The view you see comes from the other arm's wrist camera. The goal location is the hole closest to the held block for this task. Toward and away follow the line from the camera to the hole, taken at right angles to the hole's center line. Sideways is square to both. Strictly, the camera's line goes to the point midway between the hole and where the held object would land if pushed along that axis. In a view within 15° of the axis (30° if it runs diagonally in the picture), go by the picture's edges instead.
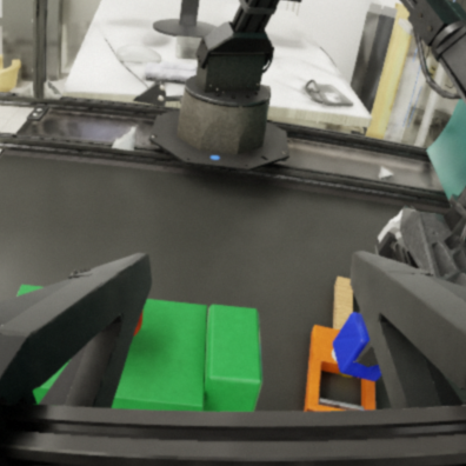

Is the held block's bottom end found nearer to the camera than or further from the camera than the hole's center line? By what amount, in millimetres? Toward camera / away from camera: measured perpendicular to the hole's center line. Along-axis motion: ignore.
0.4 mm further

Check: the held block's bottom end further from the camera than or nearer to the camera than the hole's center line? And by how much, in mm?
0.4 mm further

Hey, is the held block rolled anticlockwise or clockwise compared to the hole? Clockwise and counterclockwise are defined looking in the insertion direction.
Anticlockwise

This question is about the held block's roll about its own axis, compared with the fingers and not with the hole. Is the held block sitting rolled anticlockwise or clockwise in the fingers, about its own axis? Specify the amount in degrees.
10° anticlockwise

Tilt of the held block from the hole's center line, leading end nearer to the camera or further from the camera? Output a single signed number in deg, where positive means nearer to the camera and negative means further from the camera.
11

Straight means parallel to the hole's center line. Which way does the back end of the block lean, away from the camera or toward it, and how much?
Away from the camera, 11 degrees.

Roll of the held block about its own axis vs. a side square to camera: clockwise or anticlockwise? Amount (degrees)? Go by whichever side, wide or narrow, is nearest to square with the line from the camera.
34° anticlockwise

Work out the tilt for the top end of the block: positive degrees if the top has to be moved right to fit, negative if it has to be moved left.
-10°

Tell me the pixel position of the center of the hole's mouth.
(343,386)

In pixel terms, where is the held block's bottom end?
(353,363)

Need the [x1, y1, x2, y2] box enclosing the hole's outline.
[318, 360, 366, 413]

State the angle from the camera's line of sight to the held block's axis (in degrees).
58

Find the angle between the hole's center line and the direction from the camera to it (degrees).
44

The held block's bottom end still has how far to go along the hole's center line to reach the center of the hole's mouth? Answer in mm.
31.1 mm

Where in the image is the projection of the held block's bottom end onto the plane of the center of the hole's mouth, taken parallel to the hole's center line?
(343,386)
